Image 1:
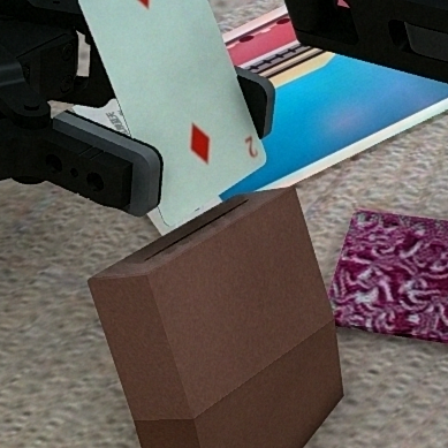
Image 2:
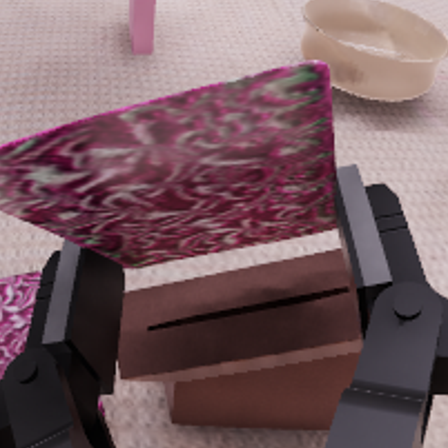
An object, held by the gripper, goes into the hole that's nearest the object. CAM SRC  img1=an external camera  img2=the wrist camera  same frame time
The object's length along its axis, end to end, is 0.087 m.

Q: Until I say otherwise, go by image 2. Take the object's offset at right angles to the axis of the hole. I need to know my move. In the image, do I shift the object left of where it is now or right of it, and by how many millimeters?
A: Right of it, 0.9 mm

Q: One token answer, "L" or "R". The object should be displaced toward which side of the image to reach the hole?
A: R

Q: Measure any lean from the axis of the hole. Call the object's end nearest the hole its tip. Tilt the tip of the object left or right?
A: Right

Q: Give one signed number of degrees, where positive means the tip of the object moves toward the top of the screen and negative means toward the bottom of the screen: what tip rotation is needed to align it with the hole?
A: -2

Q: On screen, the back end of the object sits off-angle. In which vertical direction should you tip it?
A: Up

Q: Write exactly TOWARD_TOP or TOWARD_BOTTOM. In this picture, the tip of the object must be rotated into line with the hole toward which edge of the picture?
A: TOWARD_BOTTOM

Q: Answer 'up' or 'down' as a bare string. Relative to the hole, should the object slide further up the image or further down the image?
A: down
